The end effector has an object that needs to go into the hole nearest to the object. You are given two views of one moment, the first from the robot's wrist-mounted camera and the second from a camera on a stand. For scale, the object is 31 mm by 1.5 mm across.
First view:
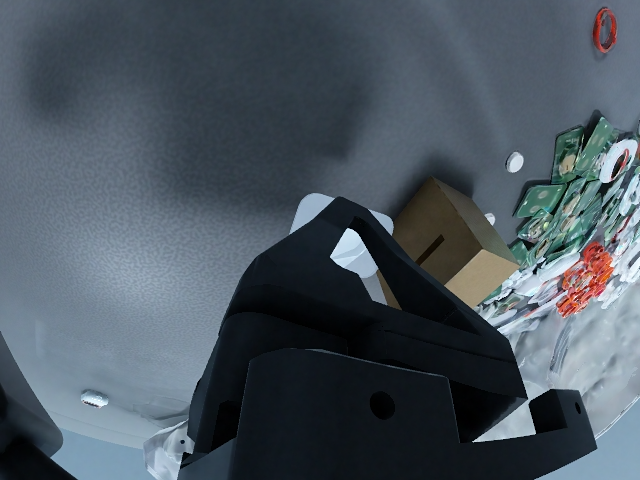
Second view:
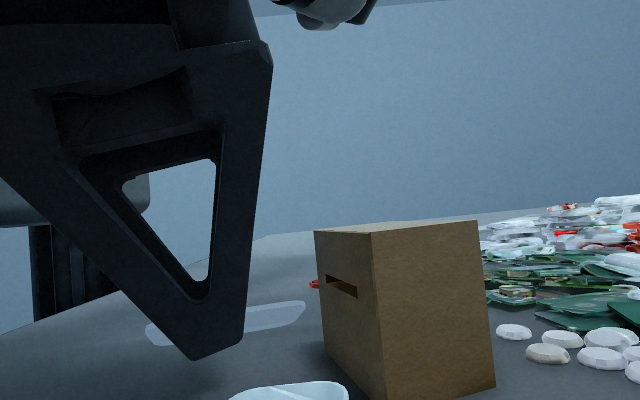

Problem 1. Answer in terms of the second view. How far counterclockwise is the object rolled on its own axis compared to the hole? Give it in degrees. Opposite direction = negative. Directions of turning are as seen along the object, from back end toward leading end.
+26
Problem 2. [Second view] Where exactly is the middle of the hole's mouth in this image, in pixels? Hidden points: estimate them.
(339, 284)
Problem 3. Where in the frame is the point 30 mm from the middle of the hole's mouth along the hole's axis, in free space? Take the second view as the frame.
(258, 297)
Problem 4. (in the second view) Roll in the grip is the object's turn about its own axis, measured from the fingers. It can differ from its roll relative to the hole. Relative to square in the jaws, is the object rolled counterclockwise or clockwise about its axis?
Counterclockwise
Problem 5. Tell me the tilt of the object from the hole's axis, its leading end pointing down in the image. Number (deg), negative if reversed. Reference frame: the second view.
+1
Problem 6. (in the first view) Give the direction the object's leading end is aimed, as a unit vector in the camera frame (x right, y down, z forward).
[0.88, 0.21, 0.43]
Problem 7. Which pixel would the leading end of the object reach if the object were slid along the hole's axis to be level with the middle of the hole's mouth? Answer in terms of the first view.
(410, 257)
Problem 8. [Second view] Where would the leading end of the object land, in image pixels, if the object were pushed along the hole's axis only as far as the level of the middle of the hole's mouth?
(345, 304)
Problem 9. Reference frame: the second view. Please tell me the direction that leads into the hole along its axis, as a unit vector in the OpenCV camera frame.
[0.95, -0.08, 0.30]
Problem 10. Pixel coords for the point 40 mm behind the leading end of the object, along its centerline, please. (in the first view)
(308, 230)
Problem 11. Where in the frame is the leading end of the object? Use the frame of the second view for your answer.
(300, 312)
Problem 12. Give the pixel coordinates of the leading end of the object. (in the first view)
(384, 249)
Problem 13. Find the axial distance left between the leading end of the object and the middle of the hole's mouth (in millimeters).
16.9 mm
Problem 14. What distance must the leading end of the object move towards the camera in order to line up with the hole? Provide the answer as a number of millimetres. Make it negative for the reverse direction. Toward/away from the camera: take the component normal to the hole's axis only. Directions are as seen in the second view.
-3.1
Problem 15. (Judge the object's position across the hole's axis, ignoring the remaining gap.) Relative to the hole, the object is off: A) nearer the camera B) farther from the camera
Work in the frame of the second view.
A
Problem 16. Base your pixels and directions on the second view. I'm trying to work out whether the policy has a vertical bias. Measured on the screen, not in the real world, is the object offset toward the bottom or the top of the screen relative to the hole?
Bottom
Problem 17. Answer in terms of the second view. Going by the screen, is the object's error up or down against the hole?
The error is down on the screen.
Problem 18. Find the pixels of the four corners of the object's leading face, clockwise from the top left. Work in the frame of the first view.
(393, 224), (395, 225), (375, 274), (374, 273)
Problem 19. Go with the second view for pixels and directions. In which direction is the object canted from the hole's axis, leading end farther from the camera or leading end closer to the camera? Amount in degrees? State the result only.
Farther, 1°
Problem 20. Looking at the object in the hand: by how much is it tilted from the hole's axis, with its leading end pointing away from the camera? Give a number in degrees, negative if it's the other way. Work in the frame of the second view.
+1
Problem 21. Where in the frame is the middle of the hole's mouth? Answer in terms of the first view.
(420, 260)
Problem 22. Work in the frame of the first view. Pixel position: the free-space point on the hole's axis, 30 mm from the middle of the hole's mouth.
(372, 246)
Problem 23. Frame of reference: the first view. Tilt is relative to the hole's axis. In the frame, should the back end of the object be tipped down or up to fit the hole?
up
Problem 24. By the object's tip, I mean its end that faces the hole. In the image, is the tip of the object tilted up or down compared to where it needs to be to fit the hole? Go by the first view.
up
